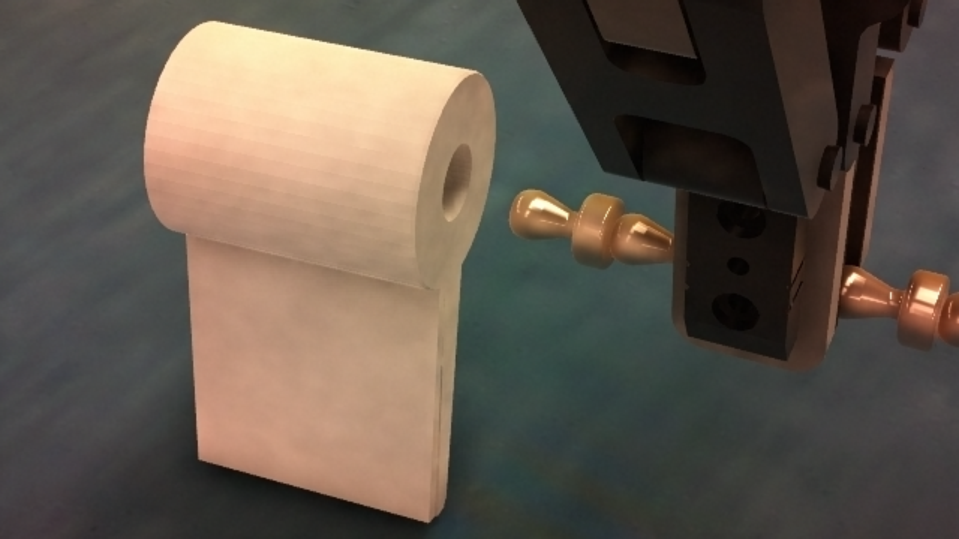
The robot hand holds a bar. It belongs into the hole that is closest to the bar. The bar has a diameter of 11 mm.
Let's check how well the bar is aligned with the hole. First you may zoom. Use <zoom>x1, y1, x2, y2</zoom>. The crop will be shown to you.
<zoom>340, 0, 710, 370</zoom>
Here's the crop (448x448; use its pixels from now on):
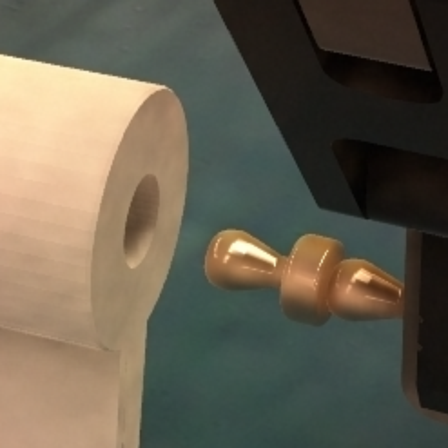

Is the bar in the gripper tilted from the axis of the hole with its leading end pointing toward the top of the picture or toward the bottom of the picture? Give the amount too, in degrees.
up, 2°

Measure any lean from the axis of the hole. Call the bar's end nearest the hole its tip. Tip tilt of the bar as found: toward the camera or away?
As found, the tip is tilted 3° away from the camera.

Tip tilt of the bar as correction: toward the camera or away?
As correction, the tip should be tilted 3° toward the camera.

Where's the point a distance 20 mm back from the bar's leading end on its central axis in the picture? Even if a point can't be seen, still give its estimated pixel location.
(363, 292)

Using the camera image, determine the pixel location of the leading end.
(211, 255)

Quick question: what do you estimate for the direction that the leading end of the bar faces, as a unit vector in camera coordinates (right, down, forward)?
[-0.91, -0.24, 0.33]

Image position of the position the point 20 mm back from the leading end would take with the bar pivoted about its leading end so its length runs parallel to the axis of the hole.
(365, 288)

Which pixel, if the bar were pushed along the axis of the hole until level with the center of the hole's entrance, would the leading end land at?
(138, 239)

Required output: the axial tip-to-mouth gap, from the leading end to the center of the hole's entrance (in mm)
9.8 mm

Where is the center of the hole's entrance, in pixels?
(141, 220)
